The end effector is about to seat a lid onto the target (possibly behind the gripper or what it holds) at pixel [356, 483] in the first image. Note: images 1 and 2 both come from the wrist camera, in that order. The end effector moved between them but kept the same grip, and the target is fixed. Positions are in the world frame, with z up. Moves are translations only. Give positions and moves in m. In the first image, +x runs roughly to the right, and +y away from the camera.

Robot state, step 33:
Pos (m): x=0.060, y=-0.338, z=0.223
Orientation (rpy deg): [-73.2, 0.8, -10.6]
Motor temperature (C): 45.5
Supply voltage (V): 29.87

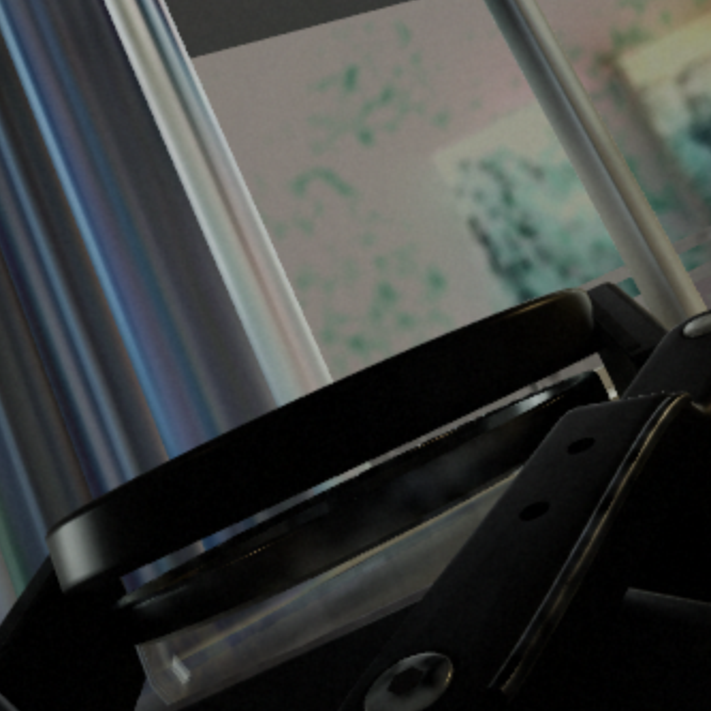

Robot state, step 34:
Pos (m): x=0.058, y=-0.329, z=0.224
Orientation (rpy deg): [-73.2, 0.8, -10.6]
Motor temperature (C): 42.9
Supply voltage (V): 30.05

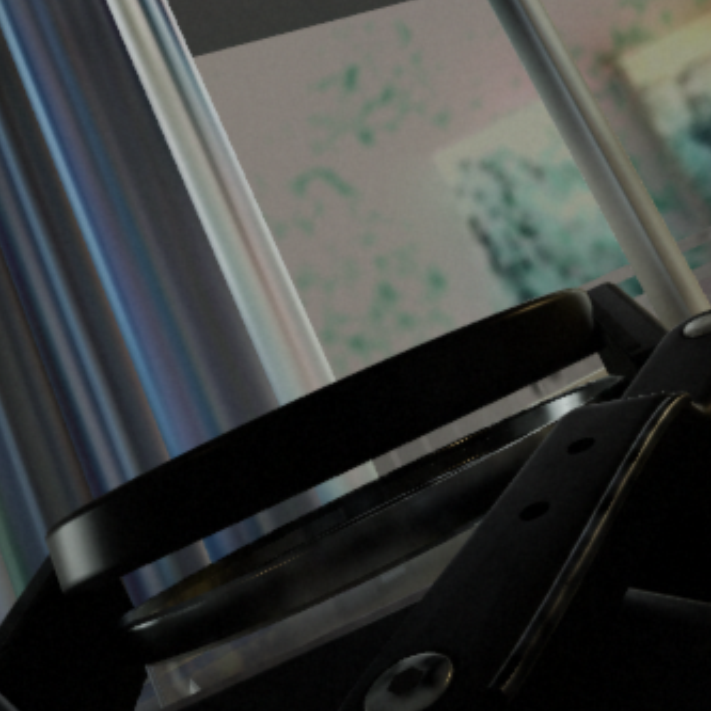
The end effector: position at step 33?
x=0.060, y=-0.338, z=0.223

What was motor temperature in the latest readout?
42.9 C

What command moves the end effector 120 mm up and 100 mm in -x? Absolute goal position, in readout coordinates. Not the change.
x=-0.042, y=-0.329, z=0.344
